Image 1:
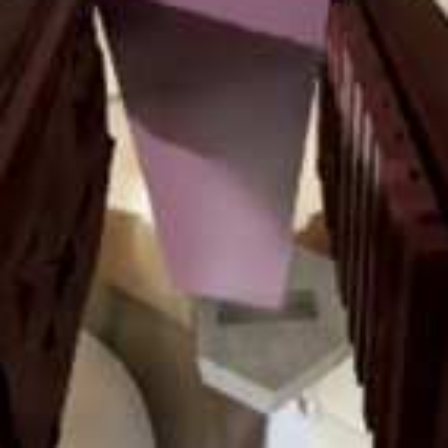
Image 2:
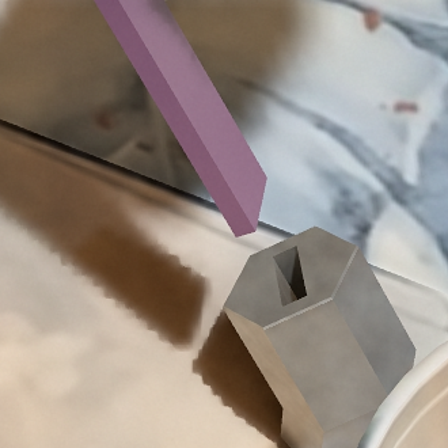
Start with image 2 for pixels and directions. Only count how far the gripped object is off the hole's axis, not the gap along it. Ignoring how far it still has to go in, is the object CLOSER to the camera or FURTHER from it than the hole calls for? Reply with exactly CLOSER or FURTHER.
CLOSER
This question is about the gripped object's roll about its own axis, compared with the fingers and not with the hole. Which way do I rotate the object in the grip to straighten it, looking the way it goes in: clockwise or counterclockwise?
counterclockwise
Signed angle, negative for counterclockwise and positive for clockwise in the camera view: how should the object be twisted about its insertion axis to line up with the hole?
-15°
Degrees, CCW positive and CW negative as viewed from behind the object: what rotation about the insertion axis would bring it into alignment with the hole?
15°
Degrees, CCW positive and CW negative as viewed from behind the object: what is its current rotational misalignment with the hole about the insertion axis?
-15°
